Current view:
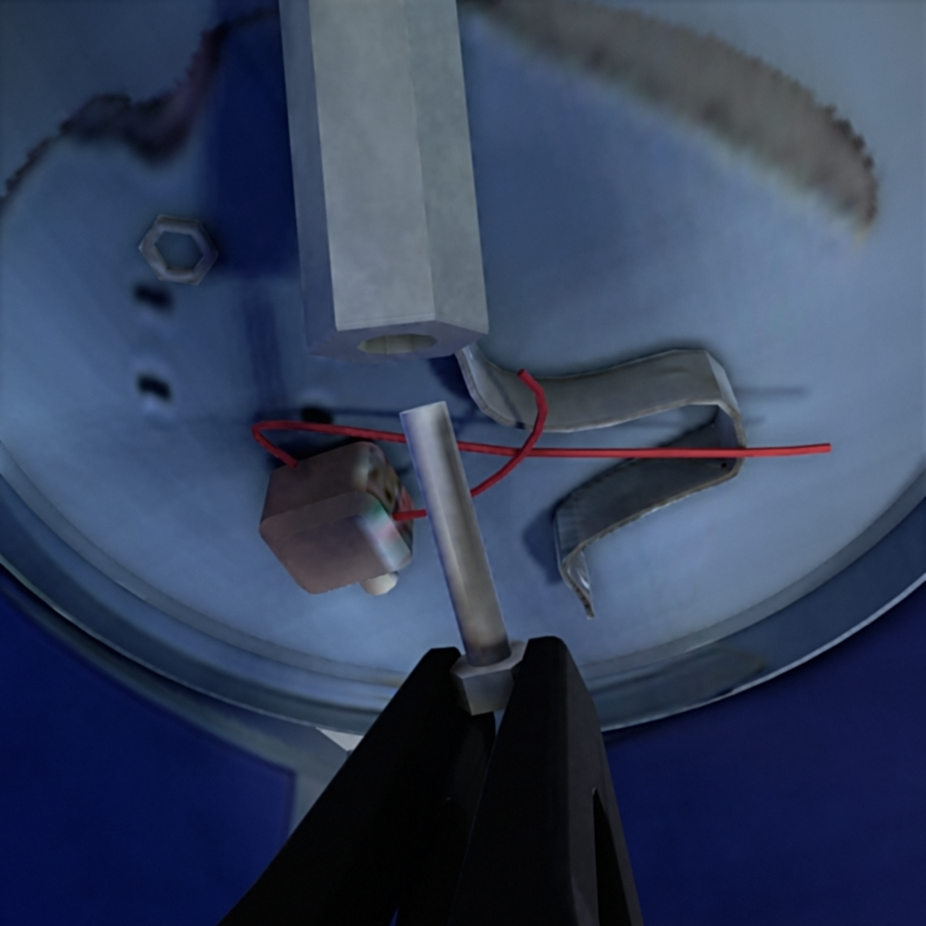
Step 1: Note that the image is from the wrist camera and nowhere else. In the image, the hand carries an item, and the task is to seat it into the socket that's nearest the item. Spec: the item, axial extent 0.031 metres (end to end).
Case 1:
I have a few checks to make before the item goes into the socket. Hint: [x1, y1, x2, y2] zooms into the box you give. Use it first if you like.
[120, 250, 660, 790]
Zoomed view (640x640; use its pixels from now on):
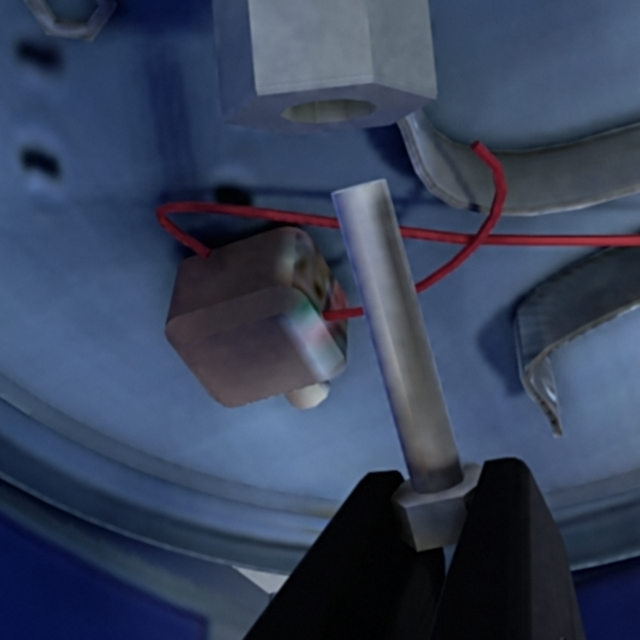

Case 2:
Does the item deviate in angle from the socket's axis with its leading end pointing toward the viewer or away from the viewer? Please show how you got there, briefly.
If it were straight, the item would be seen about 80° from end-on
It's seen about 93° from end-on
Its back end leans 93 - 80 = 13° away from the viewer, so its leading end points toward the viewer
Answer: toward

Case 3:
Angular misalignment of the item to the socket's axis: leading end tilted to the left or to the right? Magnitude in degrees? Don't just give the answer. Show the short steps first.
Leading end at (358, 186)
30 mm back along its center line: (447, 515)
If it were straight, that would be at (391, 545)
The difference has a component of 61.5 px to the right
At about 11.74 px/mm, that's 61.5 / 11.74 = 5.2 mm
Its back end leans asin(5.2 / 30) = 10° that way, so its leading end points to the left
Answer: 10° left
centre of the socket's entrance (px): (329, 111)
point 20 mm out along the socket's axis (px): (350, 345)
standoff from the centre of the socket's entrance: 6.7 mm
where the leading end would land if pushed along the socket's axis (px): (351, 109)
